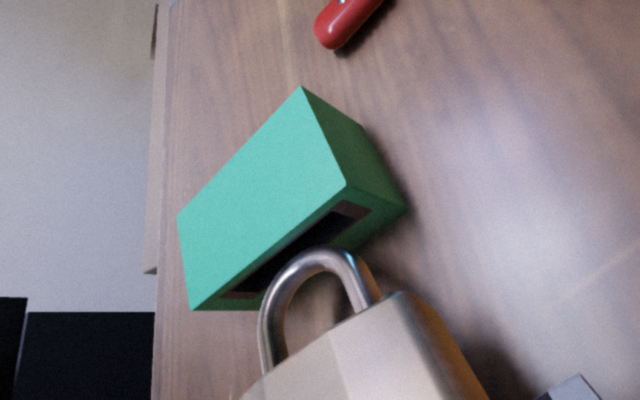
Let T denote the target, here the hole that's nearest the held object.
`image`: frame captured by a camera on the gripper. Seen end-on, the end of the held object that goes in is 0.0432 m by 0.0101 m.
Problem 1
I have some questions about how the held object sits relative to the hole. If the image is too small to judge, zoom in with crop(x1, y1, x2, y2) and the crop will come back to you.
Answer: crop(110, 40, 470, 400)
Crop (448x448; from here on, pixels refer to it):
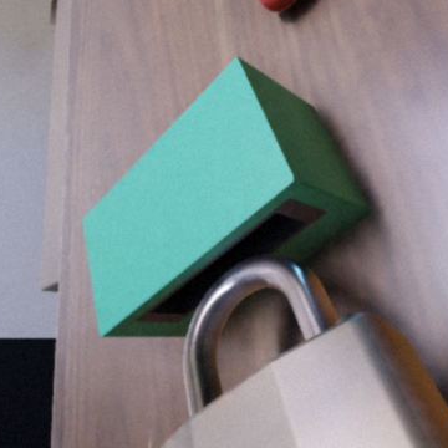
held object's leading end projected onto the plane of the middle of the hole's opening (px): (230, 264)

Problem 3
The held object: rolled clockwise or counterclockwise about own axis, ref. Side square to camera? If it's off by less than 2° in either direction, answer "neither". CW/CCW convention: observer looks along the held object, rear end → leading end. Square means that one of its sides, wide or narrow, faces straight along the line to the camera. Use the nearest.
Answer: counterclockwise
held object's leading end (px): (232, 272)
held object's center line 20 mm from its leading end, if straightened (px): (260, 355)

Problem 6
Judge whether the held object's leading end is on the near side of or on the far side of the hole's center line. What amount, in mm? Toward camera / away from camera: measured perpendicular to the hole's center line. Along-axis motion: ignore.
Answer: near side, 2.0 mm

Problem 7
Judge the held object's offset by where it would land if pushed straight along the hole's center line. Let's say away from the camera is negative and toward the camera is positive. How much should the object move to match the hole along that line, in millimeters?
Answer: -2.0 mm

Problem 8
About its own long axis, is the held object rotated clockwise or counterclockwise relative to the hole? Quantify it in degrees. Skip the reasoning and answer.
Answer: clockwise, 8.6°

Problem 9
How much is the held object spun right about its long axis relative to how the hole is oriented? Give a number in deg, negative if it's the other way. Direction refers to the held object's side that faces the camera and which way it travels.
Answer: +8.6
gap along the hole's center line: 2.2 mm
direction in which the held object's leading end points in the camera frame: [-0.26, -0.61, 0.75]
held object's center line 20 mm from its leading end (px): (254, 345)

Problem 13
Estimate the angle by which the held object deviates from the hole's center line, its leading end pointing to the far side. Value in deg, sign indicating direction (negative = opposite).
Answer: +17.2

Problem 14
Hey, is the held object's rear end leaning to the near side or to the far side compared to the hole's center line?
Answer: near side
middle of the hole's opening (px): (224, 270)
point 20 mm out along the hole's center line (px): (250, 351)

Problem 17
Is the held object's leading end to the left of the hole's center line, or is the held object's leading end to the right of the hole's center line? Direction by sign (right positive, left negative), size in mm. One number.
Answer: +1.7
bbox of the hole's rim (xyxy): [149, 212, 308, 314]
